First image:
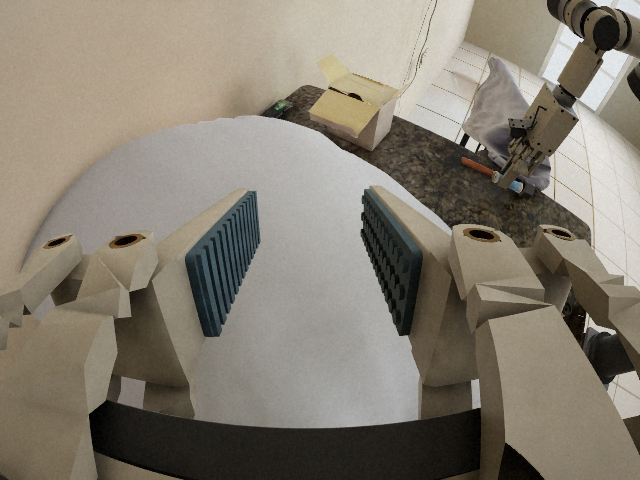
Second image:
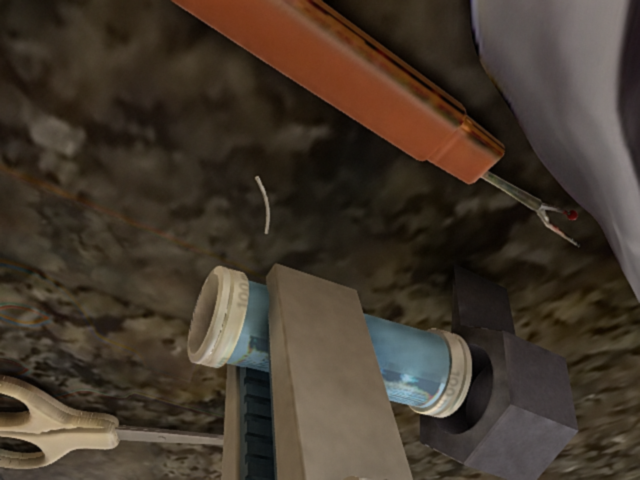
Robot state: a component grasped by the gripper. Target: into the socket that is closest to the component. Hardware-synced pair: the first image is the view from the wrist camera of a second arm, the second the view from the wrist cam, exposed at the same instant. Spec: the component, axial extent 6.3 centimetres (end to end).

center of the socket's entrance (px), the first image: (522, 187)

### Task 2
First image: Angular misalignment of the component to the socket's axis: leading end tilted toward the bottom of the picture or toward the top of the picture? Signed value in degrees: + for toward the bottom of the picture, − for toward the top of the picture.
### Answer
1.0
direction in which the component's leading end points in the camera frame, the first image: [0.95, 0.30, -0.08]
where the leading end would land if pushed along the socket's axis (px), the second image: (454, 378)
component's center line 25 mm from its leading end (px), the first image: (509, 183)
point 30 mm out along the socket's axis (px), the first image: (509, 181)
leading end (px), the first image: (520, 188)
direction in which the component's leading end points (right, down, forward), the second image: [0.89, 0.29, 0.36]
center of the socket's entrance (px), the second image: (459, 388)
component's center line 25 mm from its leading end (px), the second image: (355, 352)
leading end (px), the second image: (445, 375)
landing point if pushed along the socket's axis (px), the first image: (521, 188)

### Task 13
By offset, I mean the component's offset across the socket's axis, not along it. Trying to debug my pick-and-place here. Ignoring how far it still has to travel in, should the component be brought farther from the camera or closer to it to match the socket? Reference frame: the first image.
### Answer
Closer

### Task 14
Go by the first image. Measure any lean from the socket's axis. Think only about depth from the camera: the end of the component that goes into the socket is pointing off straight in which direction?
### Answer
Away from the camera
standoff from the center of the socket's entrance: 2.7 mm
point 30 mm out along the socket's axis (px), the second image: (353, 347)
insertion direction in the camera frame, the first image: [0.93, 0.32, -0.18]

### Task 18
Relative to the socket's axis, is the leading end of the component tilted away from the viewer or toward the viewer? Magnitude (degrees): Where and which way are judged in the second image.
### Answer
away, 0.5°

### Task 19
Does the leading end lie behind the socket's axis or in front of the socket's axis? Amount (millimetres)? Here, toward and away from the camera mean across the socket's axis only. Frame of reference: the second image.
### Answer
behind, 3.2 mm

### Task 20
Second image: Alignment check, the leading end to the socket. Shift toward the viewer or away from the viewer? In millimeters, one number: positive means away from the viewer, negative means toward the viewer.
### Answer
-3.2
